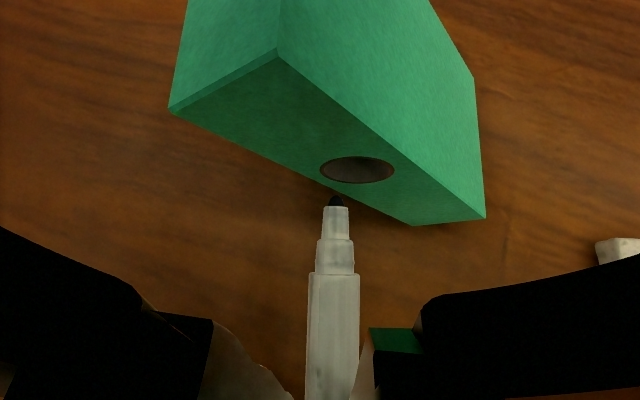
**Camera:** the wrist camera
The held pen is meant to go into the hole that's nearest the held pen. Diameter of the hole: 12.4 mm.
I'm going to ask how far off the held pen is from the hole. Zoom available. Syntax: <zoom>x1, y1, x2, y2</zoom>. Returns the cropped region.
<zoom>240, 80, 560, 400</zoom>
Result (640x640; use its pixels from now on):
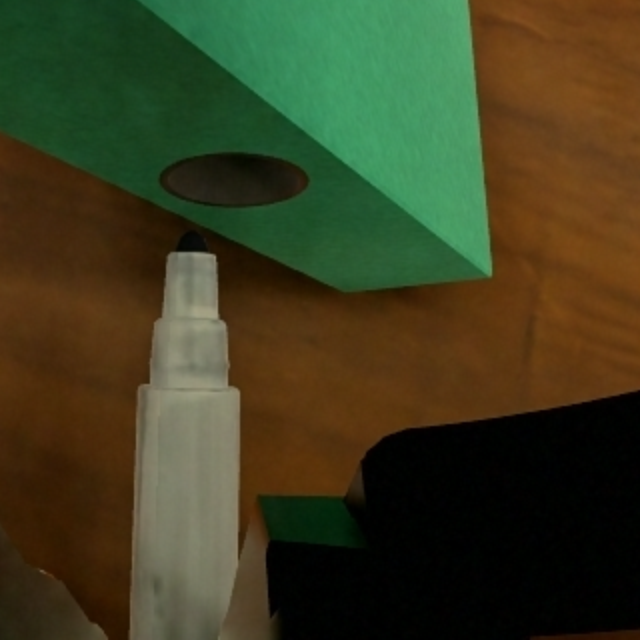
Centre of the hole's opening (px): (233, 182)
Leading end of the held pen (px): (192, 231)
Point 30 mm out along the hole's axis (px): (226, 520)
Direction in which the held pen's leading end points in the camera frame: [0.03, -0.99, 0.15]
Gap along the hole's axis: 4 mm
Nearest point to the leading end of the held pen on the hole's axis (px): (232, 221)
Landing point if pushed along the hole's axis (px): (193, 193)
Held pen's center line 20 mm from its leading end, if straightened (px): (184, 442)
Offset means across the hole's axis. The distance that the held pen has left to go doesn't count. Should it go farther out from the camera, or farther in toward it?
Farther in toward the camera, 3 mm.
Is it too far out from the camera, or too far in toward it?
Too far out from the camera, 3 mm.
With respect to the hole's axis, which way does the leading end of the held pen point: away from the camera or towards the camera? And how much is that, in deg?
8 degrees towards
